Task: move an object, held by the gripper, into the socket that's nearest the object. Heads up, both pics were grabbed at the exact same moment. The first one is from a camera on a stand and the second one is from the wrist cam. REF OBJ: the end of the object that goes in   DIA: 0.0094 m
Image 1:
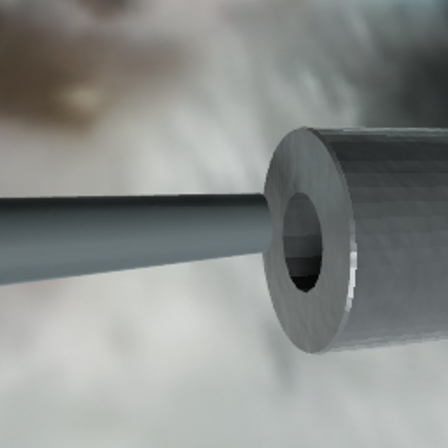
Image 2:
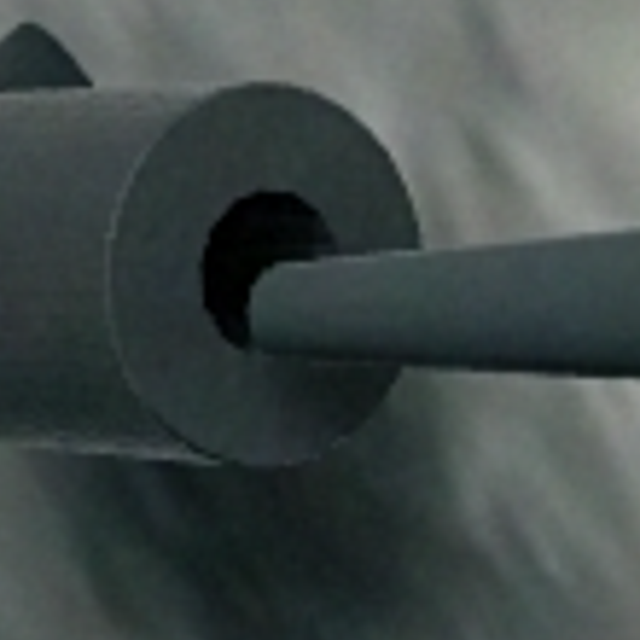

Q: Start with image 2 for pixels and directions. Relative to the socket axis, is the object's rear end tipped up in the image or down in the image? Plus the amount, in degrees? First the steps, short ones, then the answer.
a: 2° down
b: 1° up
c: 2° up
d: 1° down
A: Leading end at [286, 313]
30 mm back along its center line: [552, 306]
If it were straight, that would be at [528, 323]
The difference has a component of 17.2 px up in the image
At about 14.12 px/mm, that's 17.2 / 14.12 = 1.2 mm
Its rear end leans asin(1.2 / 30) = 2° that way, so its leading end points down in the image
Answer: c

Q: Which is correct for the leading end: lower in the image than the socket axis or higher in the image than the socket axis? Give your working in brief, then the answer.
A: Leading end at [286, 313], socket at [271, 274]
Gap along the axis ≈ 6.6 mm
Pushed straight in, it lands at [238, 311]
Its miss has a component of 38.0 px down in the image
Scale that way ≈ 12.76 px/mm
Offset = 38.0 / 12.76 = 3.0 mm
Answer: lower

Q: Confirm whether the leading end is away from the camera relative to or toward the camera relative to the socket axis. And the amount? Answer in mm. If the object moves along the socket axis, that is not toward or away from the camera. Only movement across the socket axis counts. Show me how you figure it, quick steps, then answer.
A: Image 2: leading end at [286, 313], socket at [271, 274]
Image 1: leading end at [262, 222], socket at [301, 242]
Let g be the gap along the axis, d the offset away from image 2's camera, and s the offset downward in image 2
s ≈ 3.0 mm
In image 2 it looks 1.2 mm out along the axis: 0.57 g + 0.82 d - 0.01 s = 1.2
In image 1 it looks 4.8 mm out along the axis: 0.92 g + 0.39 d - 0.03 s = 4.8
Solving: g = 6.6 mm, d = -3.1 mm
Answer: toward, 3.1 mm

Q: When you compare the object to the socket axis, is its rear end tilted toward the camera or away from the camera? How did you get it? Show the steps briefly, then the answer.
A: If it were straight, the object would be seen about 35° from end-on
It's seen about 39° from end-on
Its rear end leans 39 - 35 = 4° away from the camera, so its leading end points toward the camera
Answer: away

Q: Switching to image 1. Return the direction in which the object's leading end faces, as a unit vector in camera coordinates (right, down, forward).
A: [0.89, -0.12, 0.44]

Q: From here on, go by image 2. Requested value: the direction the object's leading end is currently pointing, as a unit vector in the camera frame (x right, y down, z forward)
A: [-0.68, 0.06, 0.73]

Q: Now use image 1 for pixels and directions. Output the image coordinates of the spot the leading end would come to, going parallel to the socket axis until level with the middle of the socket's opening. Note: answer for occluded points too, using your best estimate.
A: [310, 221]

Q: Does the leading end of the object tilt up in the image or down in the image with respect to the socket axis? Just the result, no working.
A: up

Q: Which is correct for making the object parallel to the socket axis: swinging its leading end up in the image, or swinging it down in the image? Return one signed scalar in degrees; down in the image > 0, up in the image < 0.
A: 2
